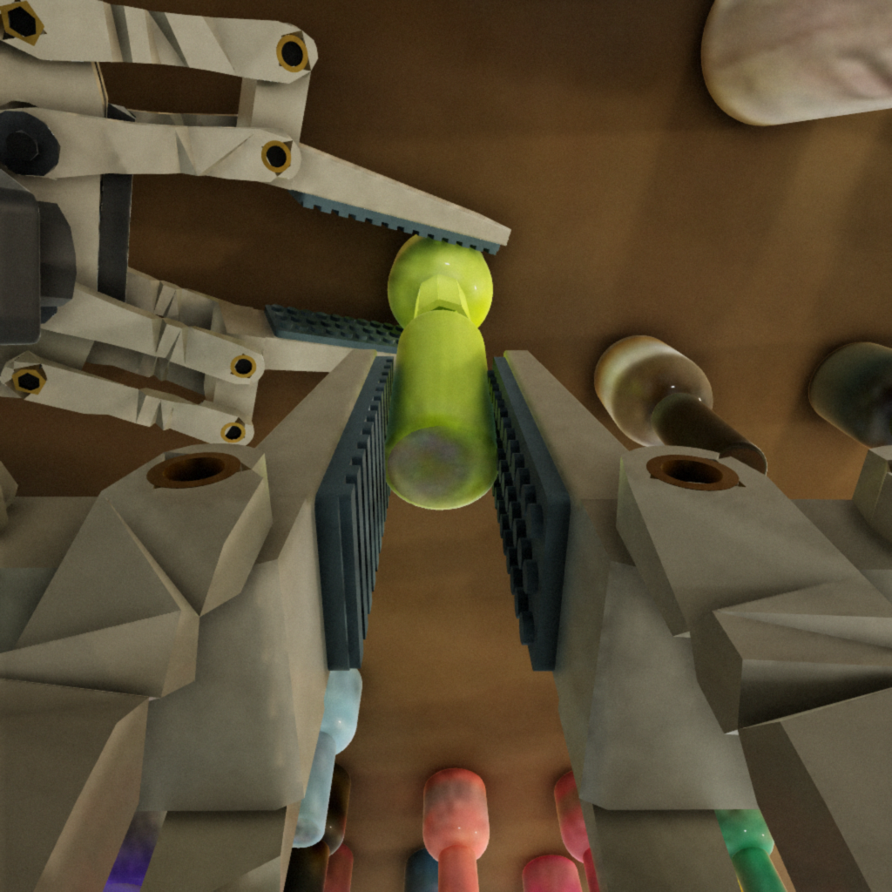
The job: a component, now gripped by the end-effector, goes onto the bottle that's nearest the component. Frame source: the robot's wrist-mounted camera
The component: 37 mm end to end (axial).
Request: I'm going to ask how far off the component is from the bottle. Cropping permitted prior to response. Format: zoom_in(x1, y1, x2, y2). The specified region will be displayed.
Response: zoom_in(330, 260, 590, 520)
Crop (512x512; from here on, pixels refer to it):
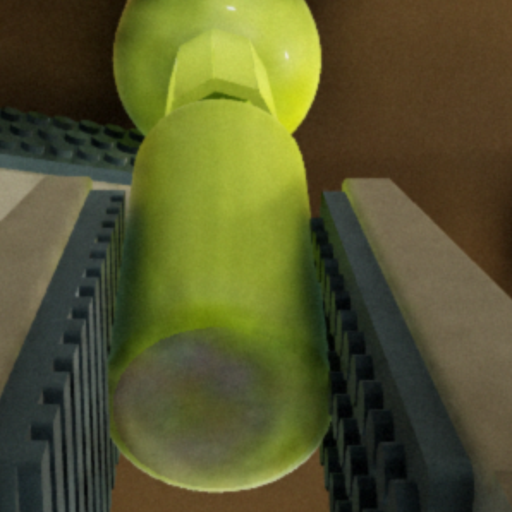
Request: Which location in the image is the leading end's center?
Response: [219, 174]
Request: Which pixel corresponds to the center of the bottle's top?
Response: [220, 136]
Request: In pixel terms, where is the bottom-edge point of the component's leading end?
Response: [219, 247]
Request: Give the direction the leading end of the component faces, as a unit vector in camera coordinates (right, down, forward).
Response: [0.00, -0.61, 0.80]
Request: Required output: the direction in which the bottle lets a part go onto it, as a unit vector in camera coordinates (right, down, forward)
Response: [-0.02, -0.42, 0.91]
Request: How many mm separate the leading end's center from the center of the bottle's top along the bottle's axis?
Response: Unclear when looking along the axis: about 6 to 20 mm. A side view would help.
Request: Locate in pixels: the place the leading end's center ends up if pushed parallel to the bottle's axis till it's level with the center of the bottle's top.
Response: [217, 141]
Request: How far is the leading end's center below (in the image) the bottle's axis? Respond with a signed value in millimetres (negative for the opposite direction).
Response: 0.5
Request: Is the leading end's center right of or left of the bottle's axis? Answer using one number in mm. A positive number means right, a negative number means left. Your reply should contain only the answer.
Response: -0.4
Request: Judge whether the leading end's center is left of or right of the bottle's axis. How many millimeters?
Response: Left, 0.4 mm
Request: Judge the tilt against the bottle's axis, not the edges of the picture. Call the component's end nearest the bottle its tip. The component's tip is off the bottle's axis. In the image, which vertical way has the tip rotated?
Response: Up
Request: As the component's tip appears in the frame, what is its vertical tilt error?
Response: Tip tilted up
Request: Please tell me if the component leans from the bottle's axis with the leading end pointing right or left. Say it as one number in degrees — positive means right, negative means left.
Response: 1
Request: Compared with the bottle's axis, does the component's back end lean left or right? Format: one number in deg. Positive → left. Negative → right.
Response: 1
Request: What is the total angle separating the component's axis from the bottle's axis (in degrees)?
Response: 13°
